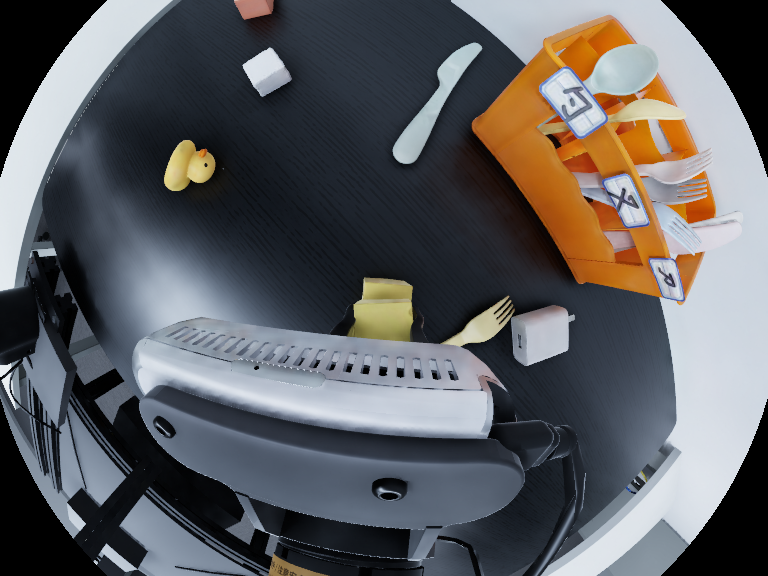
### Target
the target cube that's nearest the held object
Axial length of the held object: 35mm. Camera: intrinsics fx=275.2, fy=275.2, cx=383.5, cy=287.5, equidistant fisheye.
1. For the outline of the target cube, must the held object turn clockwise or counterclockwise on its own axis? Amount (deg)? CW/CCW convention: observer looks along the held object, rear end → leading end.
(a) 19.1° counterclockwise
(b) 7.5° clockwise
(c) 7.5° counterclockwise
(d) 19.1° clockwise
b
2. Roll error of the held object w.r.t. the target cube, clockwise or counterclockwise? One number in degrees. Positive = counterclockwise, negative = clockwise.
7.5
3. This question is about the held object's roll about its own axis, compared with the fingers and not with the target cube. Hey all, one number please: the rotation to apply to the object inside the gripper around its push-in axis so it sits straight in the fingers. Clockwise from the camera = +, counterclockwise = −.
7.0°
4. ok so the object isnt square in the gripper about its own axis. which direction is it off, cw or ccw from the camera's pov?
ccw
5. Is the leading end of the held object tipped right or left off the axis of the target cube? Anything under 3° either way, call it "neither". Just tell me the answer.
Right
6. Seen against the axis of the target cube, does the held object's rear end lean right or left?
Left
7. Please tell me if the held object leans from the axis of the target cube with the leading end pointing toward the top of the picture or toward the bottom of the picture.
Down
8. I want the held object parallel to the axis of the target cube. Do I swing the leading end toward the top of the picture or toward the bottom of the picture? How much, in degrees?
6.0° up
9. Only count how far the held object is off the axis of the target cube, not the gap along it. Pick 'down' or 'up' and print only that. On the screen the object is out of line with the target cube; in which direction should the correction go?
up
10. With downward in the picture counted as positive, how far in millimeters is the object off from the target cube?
+10 mm
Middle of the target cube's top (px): (386, 307)
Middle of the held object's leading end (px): (385, 322)
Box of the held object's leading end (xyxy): [360, 298, 410, 346]
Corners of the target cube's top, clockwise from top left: (364, 281), (413, 286), (407, 332), (360, 328)
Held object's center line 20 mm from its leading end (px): (385, 327)
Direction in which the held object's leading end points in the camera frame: [0.03, -0.03, 1.00]
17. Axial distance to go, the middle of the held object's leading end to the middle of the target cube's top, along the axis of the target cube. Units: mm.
Hard to tell when looking along the axis: probably 0 to 11 mm. A side view would help.
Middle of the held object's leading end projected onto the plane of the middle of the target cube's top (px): (385, 321)
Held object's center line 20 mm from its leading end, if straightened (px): (388, 331)
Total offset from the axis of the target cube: 10 mm
